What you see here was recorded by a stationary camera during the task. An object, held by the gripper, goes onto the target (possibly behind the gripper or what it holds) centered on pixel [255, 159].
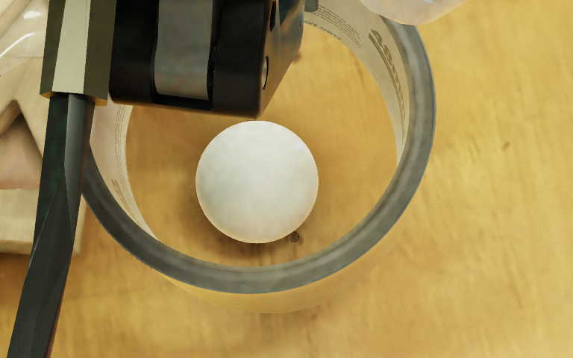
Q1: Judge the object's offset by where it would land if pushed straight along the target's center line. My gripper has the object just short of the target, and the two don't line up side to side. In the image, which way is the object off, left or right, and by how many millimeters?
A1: Right, 1 mm

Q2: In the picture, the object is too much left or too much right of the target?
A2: Too much right

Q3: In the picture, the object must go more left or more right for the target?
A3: More left

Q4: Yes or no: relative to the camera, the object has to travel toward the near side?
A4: No

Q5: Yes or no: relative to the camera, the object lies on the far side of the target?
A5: No

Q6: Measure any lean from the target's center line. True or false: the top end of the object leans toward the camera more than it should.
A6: True

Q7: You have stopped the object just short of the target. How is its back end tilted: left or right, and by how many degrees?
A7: Left, 4.3°

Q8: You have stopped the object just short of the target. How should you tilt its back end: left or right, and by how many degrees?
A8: Right, 4.3°
